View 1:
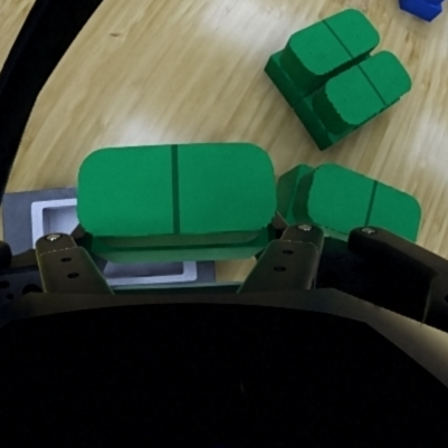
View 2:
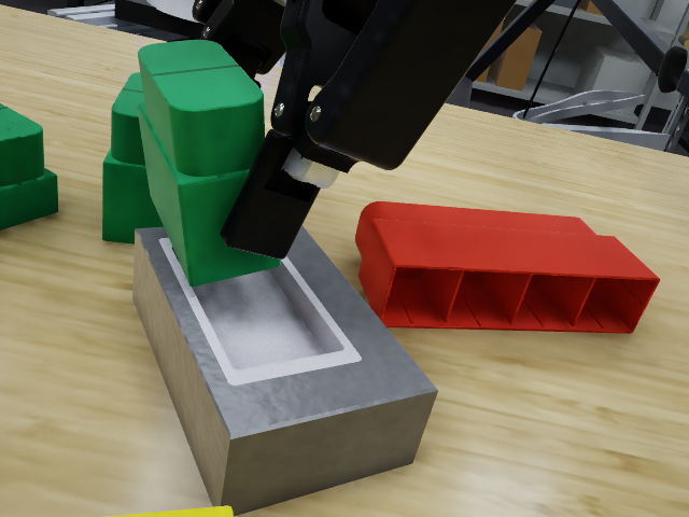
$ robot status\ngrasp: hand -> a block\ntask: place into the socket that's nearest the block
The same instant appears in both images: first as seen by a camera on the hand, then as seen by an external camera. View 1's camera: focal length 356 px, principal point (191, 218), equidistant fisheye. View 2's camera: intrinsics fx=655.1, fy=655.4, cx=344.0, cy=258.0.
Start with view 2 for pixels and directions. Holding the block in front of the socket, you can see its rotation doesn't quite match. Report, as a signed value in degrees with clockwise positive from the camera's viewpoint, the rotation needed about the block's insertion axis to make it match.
-1.9 degrees

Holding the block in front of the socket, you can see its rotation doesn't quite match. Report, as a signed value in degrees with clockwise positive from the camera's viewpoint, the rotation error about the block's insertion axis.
+1.9 degrees

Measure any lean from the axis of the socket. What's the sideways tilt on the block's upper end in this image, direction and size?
Left, 9.0°

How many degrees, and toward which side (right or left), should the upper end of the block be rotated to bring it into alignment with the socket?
9.0° to the right

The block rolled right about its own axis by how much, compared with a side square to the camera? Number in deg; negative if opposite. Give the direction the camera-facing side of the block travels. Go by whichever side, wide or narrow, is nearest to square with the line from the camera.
12.8

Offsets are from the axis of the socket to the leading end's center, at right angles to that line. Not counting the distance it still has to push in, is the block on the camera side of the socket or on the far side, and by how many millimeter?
On the far side, 29.8 mm.

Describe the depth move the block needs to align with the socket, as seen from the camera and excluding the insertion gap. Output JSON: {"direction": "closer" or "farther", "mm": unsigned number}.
{"direction": "closer", "mm": 29.8}

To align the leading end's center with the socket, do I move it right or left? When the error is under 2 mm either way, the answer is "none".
right

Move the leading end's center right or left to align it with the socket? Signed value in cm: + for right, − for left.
1.67

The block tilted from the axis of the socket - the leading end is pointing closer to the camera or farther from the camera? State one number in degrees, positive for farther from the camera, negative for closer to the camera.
4.4

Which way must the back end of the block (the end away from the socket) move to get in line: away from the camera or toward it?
Away from the camera
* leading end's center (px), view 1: (180, 227)
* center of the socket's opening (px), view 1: (109, 240)
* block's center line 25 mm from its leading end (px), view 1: (178, 214)
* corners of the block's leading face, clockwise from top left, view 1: (112, 196), (247, 191), (251, 258), (112, 263)
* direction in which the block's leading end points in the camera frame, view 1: [0.00, 0.22, 0.98]
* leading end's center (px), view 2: (211, 228)
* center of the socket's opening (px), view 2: (252, 294)
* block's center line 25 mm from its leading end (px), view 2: (205, 166)
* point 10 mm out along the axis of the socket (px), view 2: (255, 269)
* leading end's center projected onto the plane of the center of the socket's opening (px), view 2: (209, 243)
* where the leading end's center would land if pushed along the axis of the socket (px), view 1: (180, 227)
